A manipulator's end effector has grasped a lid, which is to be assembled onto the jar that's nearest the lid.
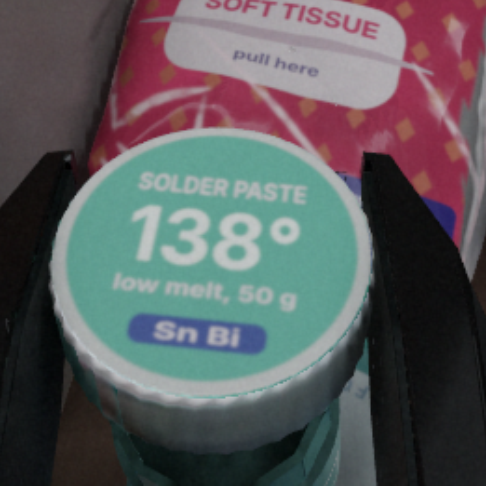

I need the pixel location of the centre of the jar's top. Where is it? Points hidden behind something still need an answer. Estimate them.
[217, 382]
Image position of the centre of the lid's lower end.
[215, 304]
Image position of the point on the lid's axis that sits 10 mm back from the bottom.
[213, 256]
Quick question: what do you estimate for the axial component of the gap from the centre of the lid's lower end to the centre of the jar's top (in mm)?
27 mm
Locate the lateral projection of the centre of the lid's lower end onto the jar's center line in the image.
[191, 301]
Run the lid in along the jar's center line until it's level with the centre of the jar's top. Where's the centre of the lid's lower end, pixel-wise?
[238, 385]
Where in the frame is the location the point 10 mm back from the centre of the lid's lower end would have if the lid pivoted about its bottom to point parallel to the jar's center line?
[205, 267]
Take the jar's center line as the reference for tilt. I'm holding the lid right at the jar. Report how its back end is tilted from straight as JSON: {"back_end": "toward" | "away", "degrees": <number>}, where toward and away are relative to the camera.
{"back_end": "away", "degrees": 6}
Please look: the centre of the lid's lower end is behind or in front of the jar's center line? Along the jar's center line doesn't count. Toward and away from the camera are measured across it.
in front
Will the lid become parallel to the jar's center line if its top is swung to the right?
no
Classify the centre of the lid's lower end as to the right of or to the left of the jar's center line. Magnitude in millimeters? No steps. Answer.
right, 3 mm
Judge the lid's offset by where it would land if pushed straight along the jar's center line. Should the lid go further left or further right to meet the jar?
left
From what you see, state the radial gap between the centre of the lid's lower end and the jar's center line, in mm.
3 mm
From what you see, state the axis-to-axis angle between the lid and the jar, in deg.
9 degrees
